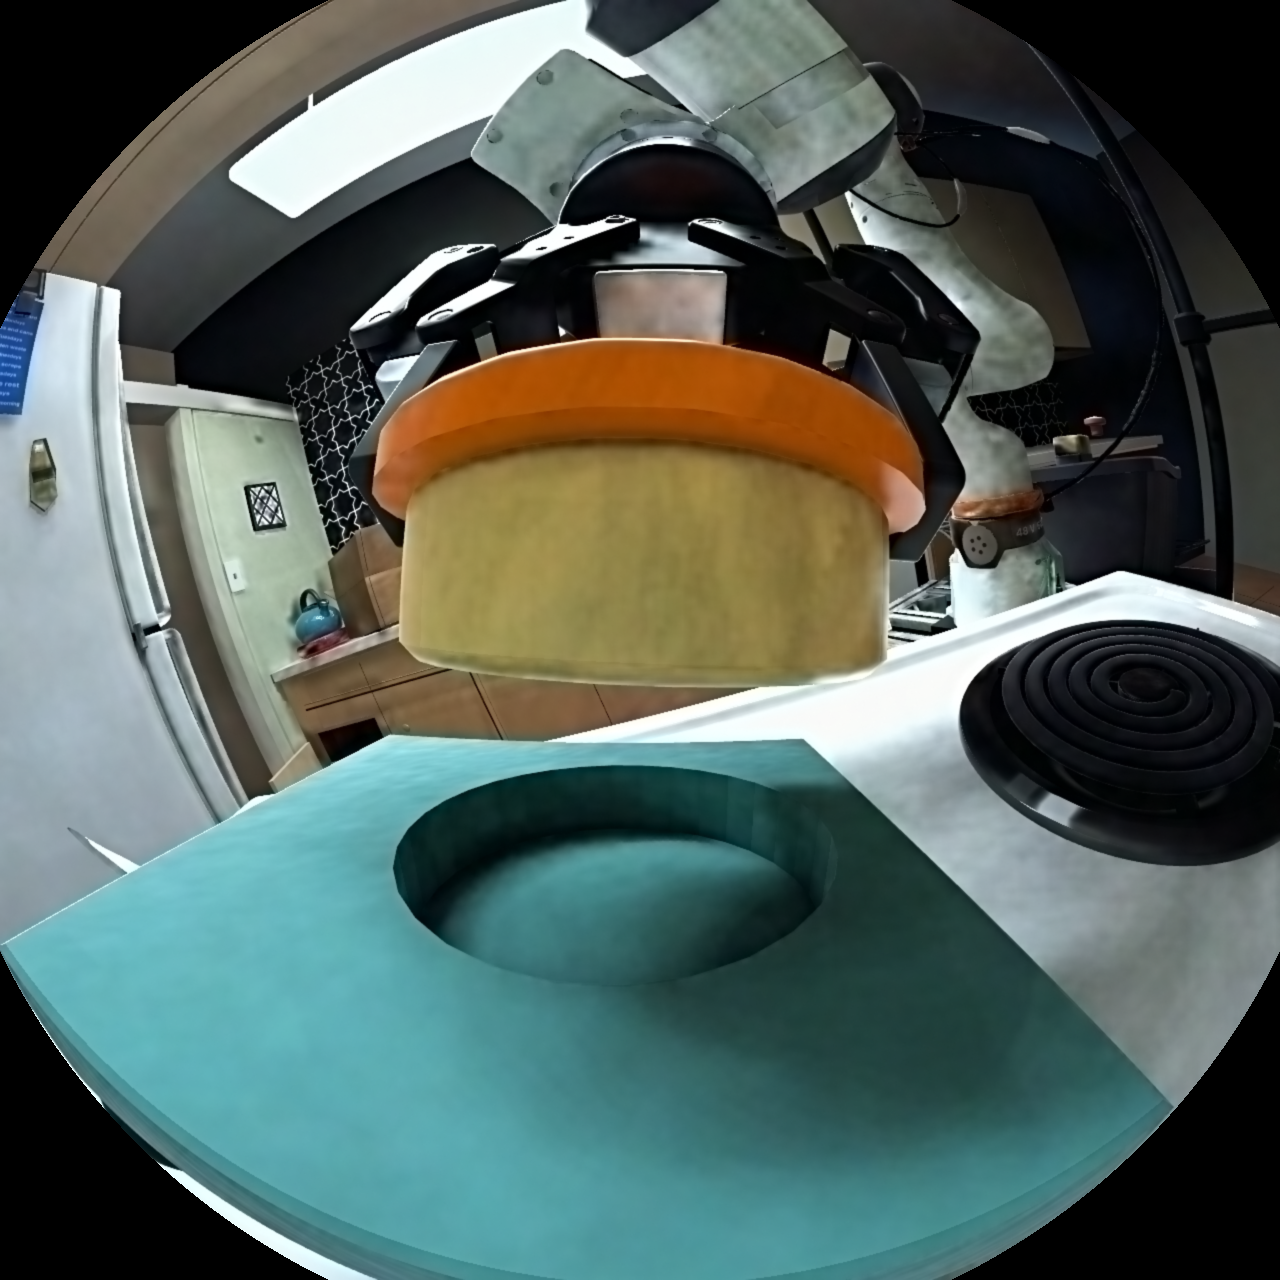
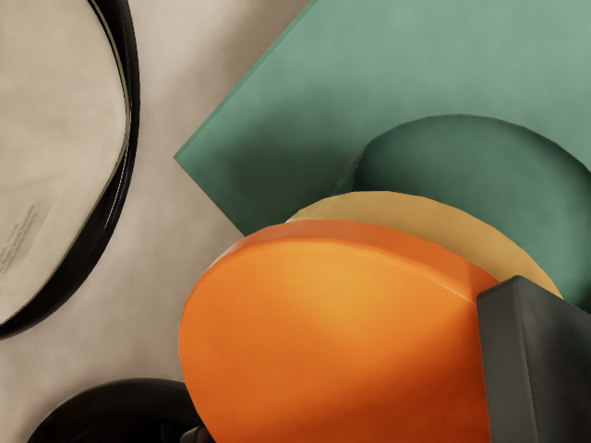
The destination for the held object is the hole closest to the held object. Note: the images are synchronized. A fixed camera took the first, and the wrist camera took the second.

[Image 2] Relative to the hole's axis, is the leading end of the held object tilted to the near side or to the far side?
Near side
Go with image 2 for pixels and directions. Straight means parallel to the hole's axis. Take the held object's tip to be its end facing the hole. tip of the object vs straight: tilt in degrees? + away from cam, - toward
-3.6°
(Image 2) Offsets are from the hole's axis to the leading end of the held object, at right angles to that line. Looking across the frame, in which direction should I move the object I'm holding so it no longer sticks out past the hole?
To the right.
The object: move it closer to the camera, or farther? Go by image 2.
Closer
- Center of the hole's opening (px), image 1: (614, 834)
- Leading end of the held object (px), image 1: (642, 658)
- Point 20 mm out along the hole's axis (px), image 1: (611, 716)
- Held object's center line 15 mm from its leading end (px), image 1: (646, 556)
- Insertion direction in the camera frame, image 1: [0.01, 1.00, 0.07]
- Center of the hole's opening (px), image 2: (464, 257)
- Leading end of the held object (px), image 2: (407, 331)
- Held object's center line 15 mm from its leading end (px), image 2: (382, 380)
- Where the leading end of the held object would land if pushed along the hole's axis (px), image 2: (445, 262)
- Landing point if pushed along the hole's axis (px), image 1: (644, 838)
